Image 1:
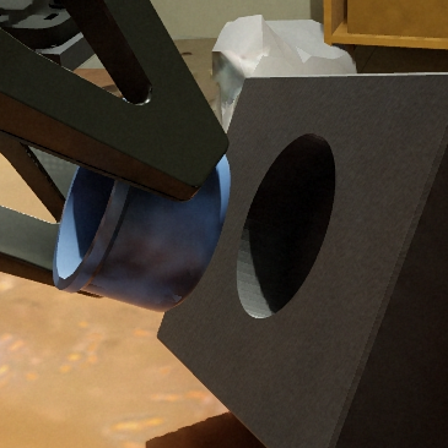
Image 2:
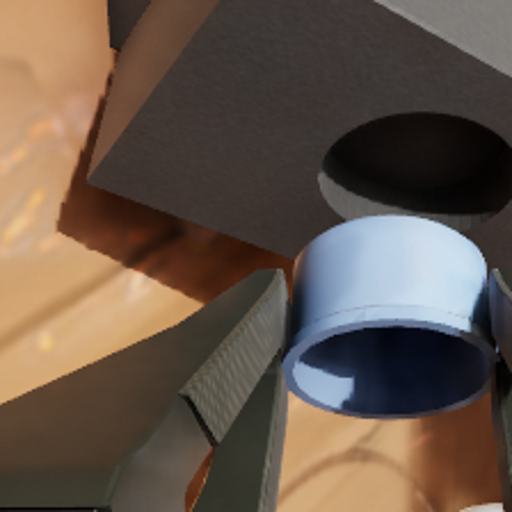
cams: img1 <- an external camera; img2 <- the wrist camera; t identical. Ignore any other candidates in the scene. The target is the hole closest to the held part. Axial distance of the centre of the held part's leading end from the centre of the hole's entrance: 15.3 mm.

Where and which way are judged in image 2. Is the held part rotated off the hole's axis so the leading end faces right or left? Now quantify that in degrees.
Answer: 0 degrees
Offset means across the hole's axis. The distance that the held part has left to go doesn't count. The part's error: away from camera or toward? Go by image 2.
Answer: Away from the camera.
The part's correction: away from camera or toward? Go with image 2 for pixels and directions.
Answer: Toward the camera.
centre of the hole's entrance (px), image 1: (282, 225)
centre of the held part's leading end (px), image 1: (193, 229)
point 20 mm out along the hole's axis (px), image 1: (183, 191)
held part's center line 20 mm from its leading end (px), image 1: (88, 193)
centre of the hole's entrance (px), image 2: (419, 181)
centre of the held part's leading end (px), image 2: (389, 265)
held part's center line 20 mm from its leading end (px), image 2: (391, 373)
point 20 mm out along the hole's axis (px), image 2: (422, 277)
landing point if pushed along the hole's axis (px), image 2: (389, 193)
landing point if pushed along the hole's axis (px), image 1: (267, 253)
